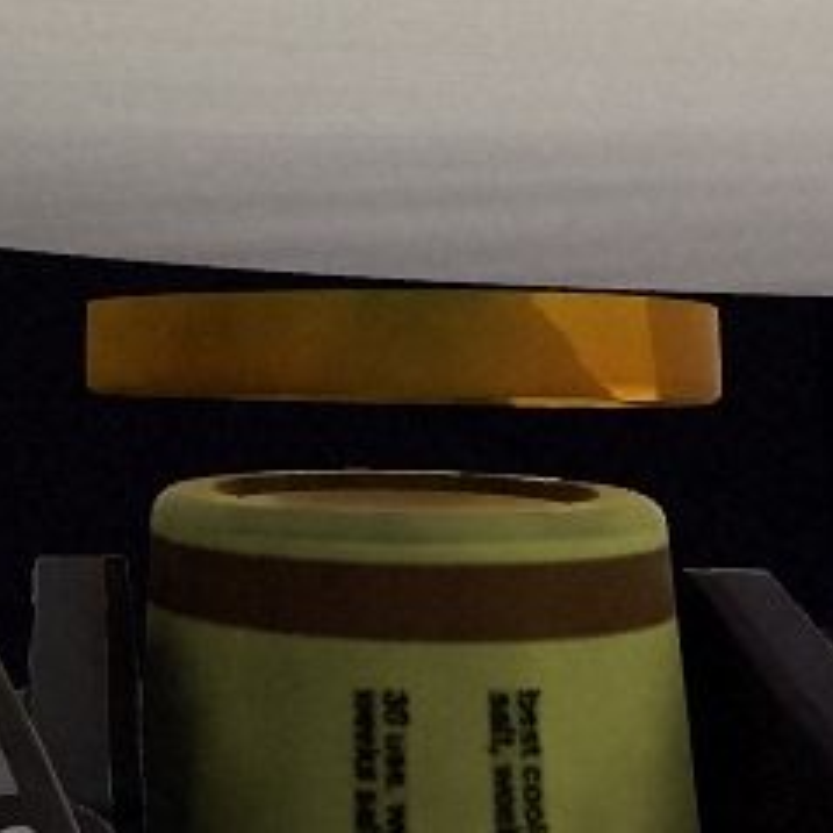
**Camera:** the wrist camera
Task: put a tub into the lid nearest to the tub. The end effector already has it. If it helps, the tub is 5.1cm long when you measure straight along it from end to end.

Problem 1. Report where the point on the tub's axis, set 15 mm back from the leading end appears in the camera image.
[408, 694]
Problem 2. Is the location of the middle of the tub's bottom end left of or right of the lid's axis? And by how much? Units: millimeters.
0 mm
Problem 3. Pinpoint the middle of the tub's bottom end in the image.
[401, 488]
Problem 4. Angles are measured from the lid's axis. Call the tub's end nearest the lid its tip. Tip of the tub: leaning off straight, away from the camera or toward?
Toward
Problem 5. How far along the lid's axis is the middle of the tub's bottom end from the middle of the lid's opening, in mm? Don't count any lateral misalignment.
7 mm
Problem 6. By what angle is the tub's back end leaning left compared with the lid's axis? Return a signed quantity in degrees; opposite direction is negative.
-1.0
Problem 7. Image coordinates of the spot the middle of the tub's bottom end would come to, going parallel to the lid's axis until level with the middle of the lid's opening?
[400, 395]
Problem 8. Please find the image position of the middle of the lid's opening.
[394, 397]
